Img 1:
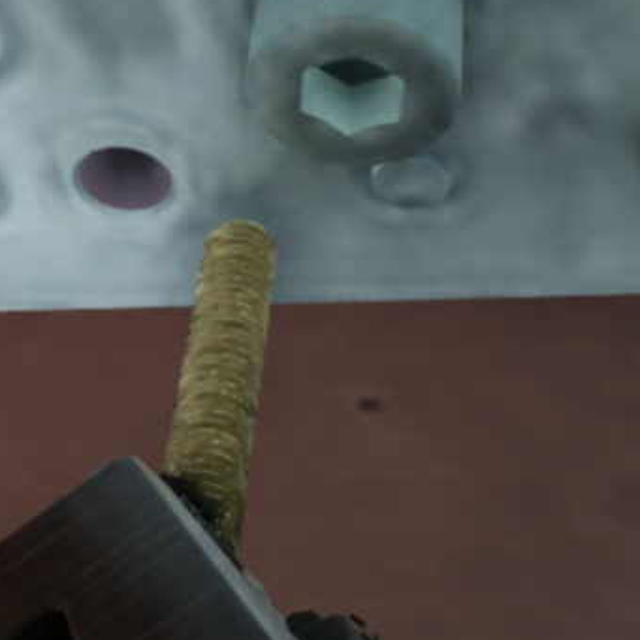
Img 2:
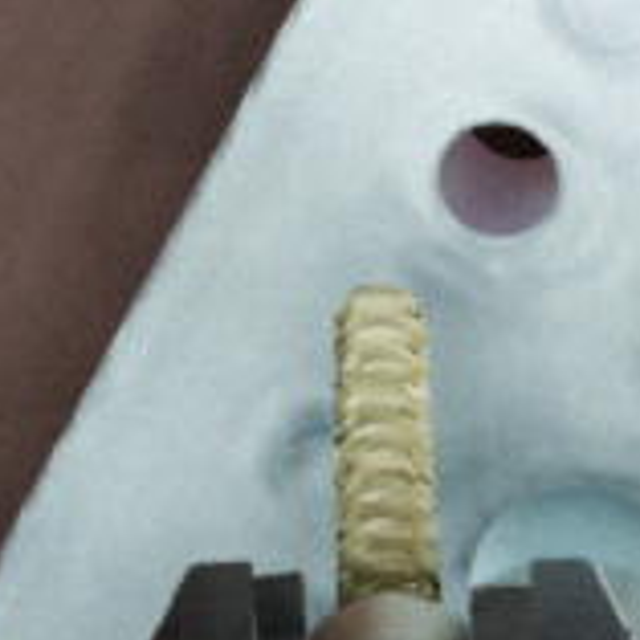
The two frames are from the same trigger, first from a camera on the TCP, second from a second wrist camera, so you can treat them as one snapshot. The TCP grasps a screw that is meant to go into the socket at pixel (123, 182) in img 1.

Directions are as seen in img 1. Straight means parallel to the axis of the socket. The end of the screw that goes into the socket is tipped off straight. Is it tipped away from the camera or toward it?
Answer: away
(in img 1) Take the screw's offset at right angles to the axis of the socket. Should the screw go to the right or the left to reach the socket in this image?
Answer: The left
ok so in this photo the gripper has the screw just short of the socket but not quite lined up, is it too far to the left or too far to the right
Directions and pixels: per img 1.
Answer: too far to the right
